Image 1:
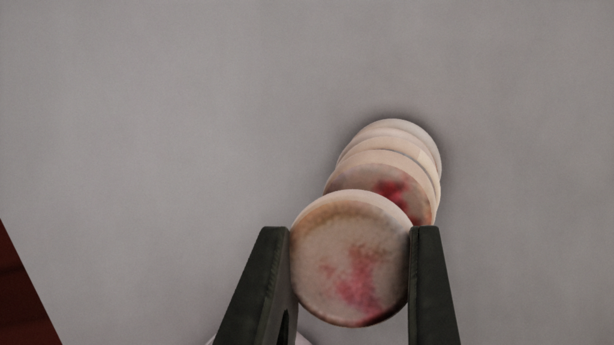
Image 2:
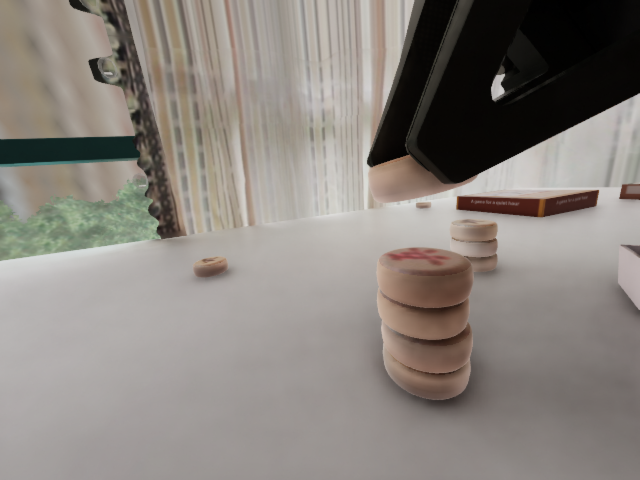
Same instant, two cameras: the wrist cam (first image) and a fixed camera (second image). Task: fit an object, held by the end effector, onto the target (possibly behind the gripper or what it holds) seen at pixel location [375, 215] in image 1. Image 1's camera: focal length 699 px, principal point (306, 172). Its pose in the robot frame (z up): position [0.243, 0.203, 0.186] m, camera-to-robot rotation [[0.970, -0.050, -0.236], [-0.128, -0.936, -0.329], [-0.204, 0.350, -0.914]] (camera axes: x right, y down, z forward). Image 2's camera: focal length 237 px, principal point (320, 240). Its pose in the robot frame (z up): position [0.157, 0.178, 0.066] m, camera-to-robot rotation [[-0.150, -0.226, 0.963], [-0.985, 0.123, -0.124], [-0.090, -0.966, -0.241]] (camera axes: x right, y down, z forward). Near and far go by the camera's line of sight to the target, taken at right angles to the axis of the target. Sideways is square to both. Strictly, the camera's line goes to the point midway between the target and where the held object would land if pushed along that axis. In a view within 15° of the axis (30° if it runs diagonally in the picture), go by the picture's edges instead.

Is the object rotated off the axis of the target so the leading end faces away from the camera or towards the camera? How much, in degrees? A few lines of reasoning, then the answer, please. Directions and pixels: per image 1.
If it were straight, the object would be seen about 28° from end-on
It's seen about 17° from end-on
Its back end leans 28 - 17 = 11° towards the camera, so its leading end points away from the camera
=> 11° away

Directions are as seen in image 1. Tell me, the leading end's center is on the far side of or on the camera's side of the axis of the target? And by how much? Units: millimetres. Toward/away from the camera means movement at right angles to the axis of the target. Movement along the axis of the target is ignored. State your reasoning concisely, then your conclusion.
Image 1: leading end at (354, 250), target at (375, 215)
Image 2: leading end at (422, 191), target at (421, 257)
Let g be the gap along the axis, d the offset away from image 1's camera, and s the offset to the right in image 1
s ≈ -2.1 mm
In image 1 it looks 8.0 mm out along the axis: 0.42 g + 0.91 d + 0.01 s = 8.0
In image 2 it looks 18.1 mm out along the axis: 0.95 g + 0.06 d + 0.32 s = 18.1
Solving: g = 19.8 mm, d = -0.3 mm
=> 0.3 mm to the camera's side

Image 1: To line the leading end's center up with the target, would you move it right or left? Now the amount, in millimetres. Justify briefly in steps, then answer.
Leading end at (354, 250), target at (375, 215)
Gap along the axis ≈ 19.8 mm
Pushed straight on, it lands at (367, 211)
Its miss has a component of 9.3 px left
Scale that way ≈ 4.41 px/mm
Offset = 9.3 / 4.41 = 2.1 mm
=> 2.1 mm right

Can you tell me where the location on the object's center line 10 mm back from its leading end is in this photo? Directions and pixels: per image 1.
(349, 265)

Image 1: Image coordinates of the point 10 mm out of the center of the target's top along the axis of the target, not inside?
(370, 234)

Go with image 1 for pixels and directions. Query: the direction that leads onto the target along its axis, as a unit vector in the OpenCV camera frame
[0.20, -0.35, 0.91]

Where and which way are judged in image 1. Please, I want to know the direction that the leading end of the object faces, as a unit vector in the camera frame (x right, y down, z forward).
[0.17, -0.17, 0.97]

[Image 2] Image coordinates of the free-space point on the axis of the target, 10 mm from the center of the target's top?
(422, 225)

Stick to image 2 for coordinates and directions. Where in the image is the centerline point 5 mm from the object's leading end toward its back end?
(419, 173)

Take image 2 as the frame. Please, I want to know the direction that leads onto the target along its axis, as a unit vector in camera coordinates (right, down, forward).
[0.09, 0.97, 0.24]

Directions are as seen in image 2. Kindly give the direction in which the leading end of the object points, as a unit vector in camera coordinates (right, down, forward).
[0.27, 0.94, 0.20]

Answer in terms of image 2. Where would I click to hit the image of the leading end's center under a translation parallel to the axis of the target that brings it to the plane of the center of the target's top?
(421, 260)

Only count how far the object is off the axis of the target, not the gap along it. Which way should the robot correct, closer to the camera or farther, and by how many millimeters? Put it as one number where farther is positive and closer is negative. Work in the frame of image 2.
+2.1 mm

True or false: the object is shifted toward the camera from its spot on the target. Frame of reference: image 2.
True
